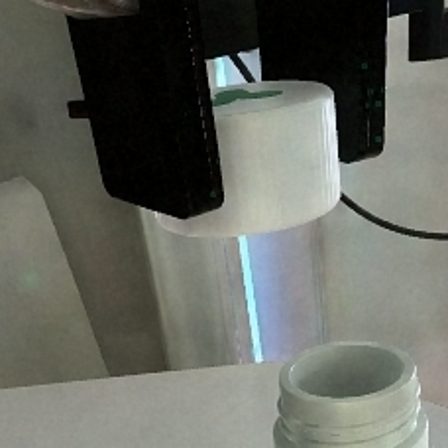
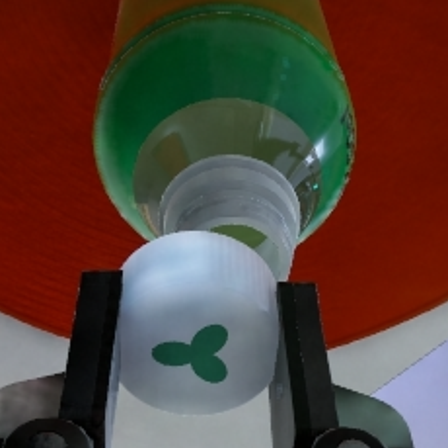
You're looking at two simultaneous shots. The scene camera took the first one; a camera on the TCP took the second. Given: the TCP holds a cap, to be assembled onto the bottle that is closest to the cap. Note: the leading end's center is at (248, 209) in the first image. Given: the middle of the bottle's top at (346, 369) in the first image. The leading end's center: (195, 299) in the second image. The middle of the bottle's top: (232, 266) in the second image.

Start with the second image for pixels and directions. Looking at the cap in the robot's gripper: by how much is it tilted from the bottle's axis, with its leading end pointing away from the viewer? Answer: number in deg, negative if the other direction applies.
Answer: 0

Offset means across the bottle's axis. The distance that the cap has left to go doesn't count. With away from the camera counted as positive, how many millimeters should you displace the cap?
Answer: 13 mm

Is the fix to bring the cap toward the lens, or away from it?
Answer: Away from the lens, 13 mm.
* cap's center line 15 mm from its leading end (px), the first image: (235, 106)
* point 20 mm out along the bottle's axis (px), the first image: (339, 259)
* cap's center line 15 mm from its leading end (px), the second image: (195, 349)
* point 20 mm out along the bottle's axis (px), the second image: (235, 323)
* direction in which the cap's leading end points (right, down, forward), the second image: [-0.07, -0.61, 0.79]
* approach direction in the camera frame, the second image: [-0.07, -0.62, 0.78]
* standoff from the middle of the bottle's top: 29 mm
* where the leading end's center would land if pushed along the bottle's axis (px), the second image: (195, 217)
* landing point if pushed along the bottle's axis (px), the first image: (268, 369)

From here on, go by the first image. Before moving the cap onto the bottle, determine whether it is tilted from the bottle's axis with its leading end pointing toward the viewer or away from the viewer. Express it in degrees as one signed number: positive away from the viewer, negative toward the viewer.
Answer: 0
